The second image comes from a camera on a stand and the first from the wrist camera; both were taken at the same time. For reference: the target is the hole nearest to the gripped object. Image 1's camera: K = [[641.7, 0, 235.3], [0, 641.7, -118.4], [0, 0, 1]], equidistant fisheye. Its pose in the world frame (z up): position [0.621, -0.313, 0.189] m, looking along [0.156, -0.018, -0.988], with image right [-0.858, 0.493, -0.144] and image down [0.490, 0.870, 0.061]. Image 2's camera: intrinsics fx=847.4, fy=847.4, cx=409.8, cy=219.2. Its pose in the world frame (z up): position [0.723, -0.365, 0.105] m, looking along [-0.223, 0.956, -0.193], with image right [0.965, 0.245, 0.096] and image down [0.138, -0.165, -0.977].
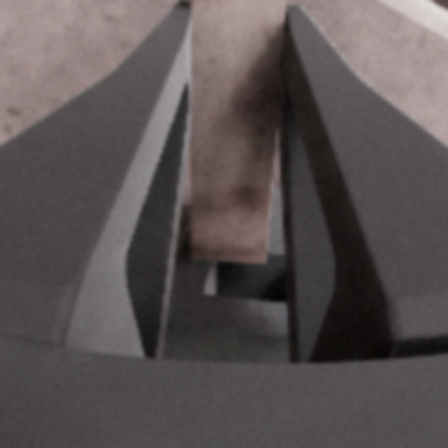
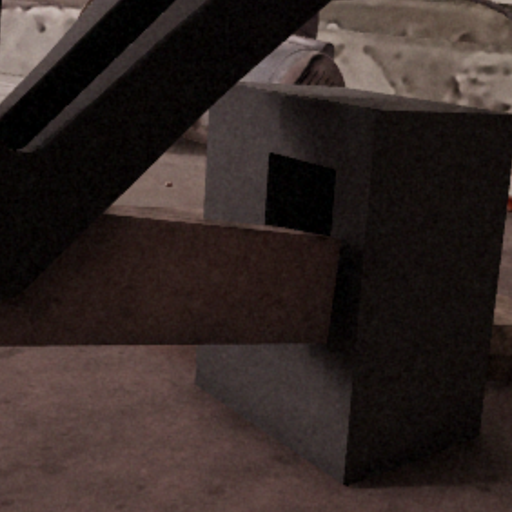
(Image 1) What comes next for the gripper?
Tilt the gripped object's back end 9.3 deg away from the camera, pivoting on its leading end. Turn it 5.9 deg clockwise, as seen from its back end. Shift the gripped object 4.9 mm right and 10.0 mm towards the camera. Then guide it straight in.

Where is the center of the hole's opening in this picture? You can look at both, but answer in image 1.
(251, 274)

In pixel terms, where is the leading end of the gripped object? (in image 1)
(230, 238)

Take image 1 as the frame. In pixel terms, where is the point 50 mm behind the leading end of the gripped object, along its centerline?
(237, 45)

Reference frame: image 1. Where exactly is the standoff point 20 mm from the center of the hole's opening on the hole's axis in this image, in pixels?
(256, 198)

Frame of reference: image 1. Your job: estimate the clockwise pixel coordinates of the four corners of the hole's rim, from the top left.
(217, 247), (295, 255), (289, 303), (202, 293)

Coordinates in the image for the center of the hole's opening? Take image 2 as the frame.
(297, 213)

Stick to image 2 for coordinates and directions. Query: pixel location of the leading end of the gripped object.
(303, 283)

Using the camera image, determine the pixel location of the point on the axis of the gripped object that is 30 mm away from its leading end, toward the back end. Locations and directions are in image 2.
(116, 272)

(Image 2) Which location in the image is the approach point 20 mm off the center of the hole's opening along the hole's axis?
(181, 222)

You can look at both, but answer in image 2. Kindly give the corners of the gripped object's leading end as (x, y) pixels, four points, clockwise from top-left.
(280, 226), (344, 239), (329, 344), (266, 323)

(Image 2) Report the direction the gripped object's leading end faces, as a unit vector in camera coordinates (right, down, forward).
[0.71, 0.10, 0.70]

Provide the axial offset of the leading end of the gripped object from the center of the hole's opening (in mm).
2.3 mm

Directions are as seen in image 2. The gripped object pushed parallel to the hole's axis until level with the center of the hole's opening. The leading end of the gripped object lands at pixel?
(315, 281)

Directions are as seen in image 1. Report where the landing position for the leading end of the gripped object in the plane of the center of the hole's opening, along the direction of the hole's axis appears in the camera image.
(230, 246)

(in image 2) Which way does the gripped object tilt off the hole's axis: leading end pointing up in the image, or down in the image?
down
